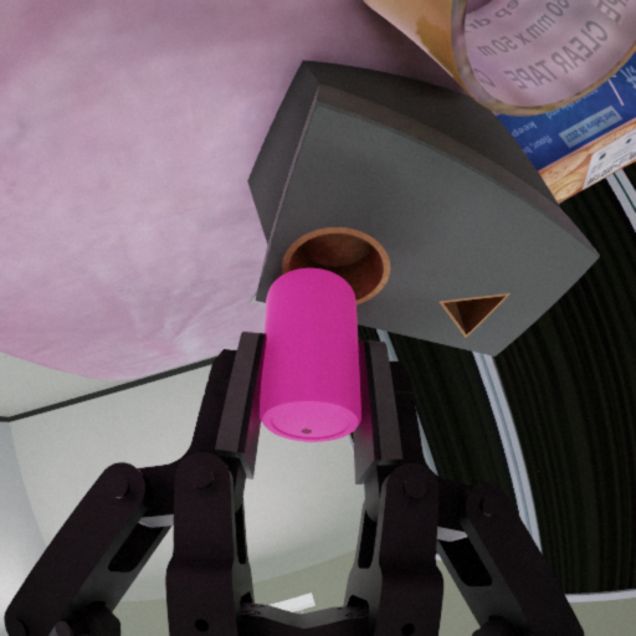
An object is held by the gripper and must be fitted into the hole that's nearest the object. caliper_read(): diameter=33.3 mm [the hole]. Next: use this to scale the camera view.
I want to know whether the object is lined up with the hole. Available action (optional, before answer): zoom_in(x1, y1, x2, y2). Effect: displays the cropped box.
zoom_in(200, 150, 540, 490)
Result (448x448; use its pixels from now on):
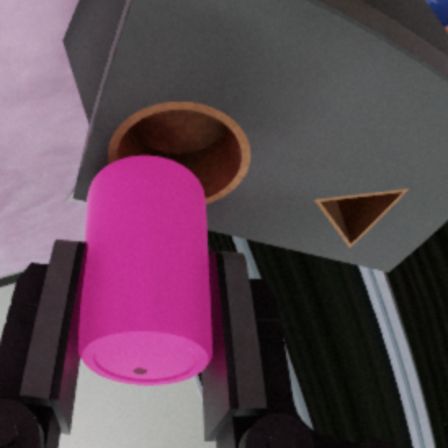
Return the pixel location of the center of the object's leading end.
(146, 202)
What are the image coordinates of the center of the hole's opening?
(179, 160)
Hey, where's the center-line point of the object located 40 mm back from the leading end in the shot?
(141, 332)
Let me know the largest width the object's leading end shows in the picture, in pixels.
117 px
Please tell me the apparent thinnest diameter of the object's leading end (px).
85 px
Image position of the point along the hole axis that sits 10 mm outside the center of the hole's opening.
(180, 187)
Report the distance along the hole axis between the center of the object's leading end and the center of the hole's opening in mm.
6.0 mm
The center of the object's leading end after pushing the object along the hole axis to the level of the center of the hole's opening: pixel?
(147, 186)
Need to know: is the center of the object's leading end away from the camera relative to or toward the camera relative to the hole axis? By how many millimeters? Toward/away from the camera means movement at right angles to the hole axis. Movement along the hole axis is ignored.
away, 9.9 mm
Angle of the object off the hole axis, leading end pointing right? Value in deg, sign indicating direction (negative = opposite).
-1
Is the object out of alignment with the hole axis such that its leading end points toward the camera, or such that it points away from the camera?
away
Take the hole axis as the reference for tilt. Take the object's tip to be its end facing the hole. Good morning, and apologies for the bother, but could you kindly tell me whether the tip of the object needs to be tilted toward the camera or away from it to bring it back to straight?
Toward
